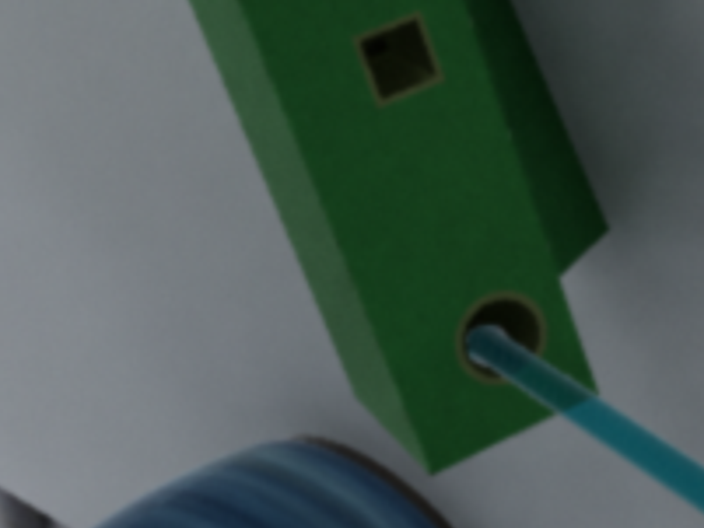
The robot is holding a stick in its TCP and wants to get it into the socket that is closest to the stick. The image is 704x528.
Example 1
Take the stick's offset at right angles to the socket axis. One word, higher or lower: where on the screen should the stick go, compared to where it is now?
lower
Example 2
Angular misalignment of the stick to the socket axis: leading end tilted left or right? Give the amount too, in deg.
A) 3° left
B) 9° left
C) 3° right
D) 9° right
A
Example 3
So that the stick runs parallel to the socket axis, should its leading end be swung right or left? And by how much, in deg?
3° right
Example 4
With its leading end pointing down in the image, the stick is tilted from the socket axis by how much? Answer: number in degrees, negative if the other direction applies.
1
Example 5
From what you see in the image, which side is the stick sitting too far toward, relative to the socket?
The left
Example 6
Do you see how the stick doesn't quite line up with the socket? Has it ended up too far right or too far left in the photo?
It's ended up too far left.
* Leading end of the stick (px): (478, 339)
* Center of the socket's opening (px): (501, 338)
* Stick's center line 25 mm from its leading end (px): (572, 401)
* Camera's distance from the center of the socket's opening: 23.9 cm
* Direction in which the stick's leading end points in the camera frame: [-0.54, -0.33, 0.77]
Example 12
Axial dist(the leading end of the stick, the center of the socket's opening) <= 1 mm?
Yes
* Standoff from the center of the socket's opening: 0.8 mm
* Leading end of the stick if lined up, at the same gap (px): (504, 340)
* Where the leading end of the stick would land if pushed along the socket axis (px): (476, 337)
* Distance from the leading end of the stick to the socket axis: 3.2 mm
